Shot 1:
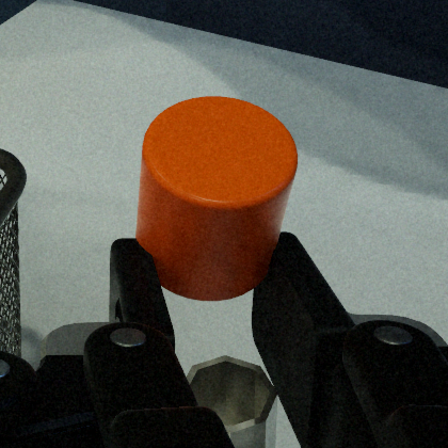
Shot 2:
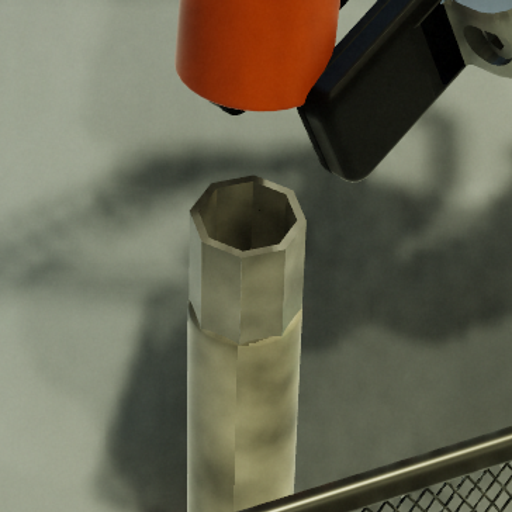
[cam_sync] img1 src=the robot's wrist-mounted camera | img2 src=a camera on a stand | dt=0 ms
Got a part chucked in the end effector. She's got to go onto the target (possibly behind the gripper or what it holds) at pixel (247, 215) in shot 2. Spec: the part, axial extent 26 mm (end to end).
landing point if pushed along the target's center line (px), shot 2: (247, 236)
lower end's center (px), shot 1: (203, 247)
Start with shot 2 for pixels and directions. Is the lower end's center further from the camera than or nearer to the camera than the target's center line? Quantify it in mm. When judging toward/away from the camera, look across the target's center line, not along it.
nearer, 4.8 mm
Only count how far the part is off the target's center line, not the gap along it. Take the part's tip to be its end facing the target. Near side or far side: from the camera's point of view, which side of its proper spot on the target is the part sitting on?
Near side
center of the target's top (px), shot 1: (228, 392)
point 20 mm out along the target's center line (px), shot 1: (226, 322)
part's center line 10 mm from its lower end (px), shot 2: (258, 16)
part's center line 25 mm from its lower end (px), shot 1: (219, 152)
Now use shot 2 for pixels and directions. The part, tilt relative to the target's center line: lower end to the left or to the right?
left
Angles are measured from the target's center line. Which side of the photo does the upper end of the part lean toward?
The right.
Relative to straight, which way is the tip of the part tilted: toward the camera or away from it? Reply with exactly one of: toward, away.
toward
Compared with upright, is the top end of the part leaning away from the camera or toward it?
away
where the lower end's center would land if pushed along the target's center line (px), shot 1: (208, 380)
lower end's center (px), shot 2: (252, 72)
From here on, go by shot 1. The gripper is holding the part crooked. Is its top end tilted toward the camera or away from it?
toward
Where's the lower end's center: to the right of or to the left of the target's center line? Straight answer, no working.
left
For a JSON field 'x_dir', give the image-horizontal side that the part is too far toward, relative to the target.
left
